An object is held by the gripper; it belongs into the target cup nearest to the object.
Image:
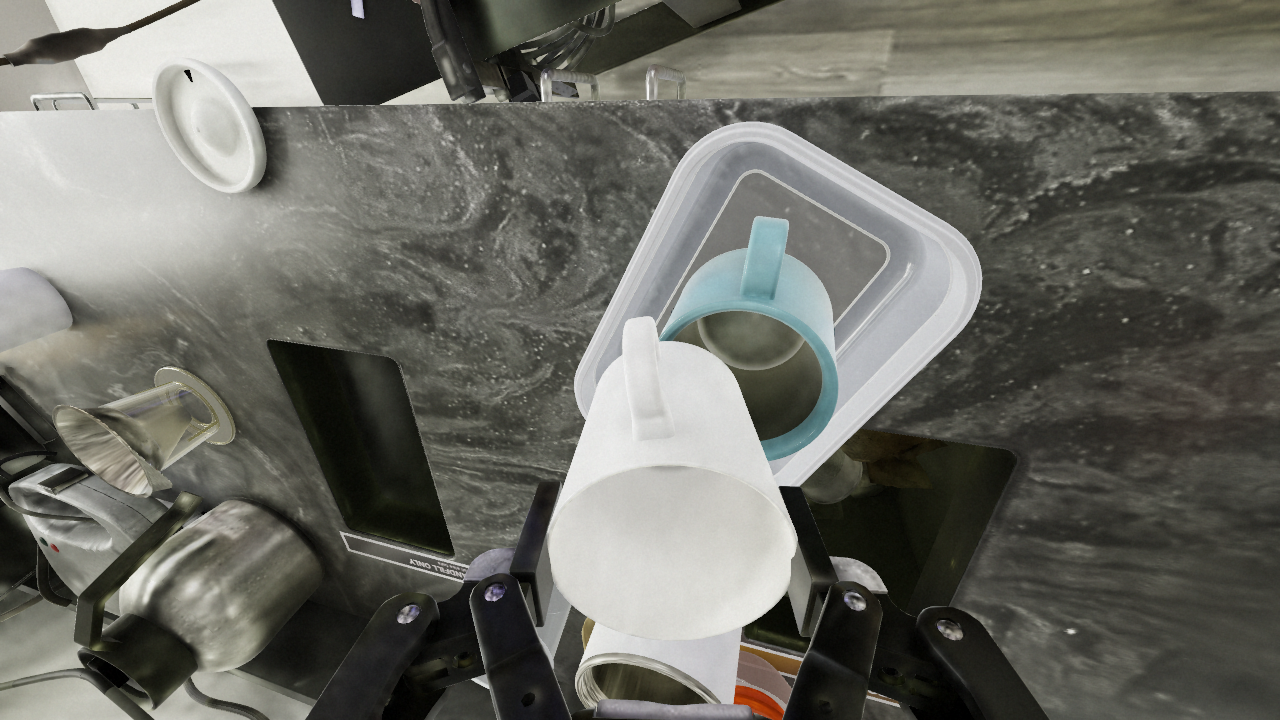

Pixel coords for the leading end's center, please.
(667, 407)

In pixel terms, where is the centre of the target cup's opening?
(737, 389)

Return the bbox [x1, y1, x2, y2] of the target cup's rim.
[654, 310, 829, 458]

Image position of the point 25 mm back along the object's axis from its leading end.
(668, 441)

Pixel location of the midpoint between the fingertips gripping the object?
(669, 488)

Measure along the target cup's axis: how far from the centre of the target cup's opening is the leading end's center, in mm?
8.7 mm

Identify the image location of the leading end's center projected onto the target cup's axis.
(735, 400)

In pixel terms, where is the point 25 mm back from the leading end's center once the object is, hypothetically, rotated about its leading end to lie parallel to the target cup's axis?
(652, 441)

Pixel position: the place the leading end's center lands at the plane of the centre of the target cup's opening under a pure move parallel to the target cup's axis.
(671, 397)

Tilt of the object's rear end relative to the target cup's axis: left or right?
right

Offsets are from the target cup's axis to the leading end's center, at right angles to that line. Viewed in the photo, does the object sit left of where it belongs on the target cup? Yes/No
Yes

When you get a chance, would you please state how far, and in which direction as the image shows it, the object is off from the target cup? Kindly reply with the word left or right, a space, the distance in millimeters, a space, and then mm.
left 26.5 mm

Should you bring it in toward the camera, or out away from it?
In toward the camera

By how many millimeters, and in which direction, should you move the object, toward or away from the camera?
14.5 mm toward the camera

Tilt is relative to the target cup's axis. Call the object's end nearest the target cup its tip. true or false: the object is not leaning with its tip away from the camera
false

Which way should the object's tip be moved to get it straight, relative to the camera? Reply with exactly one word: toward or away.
toward
